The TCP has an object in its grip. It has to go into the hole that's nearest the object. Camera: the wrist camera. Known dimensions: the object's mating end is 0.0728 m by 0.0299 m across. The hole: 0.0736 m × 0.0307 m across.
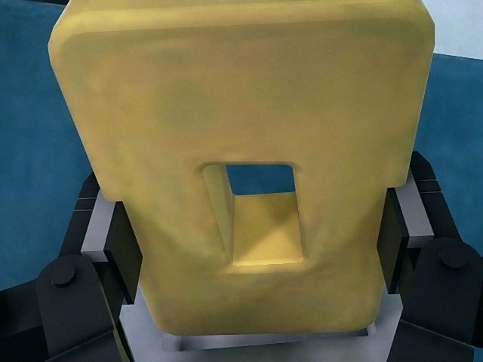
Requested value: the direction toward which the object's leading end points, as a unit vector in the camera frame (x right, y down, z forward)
[0.05, 0.71, 0.70]
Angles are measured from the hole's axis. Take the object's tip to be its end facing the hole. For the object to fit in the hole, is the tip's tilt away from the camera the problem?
Yes
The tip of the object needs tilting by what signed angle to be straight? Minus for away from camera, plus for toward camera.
+11.0°
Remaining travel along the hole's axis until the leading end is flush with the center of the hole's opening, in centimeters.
0.6 cm
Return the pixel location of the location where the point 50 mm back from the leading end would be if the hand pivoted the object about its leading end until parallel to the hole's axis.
(240,183)
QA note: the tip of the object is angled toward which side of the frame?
Left
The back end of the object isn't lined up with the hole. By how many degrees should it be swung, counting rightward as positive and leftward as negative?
-4.5°
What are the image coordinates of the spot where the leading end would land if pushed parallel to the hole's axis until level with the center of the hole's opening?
(264,308)
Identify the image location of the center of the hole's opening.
(265,308)
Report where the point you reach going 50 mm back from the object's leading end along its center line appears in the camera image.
(258,202)
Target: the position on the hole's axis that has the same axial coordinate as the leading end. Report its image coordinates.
(263,297)
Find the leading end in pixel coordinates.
(262,298)
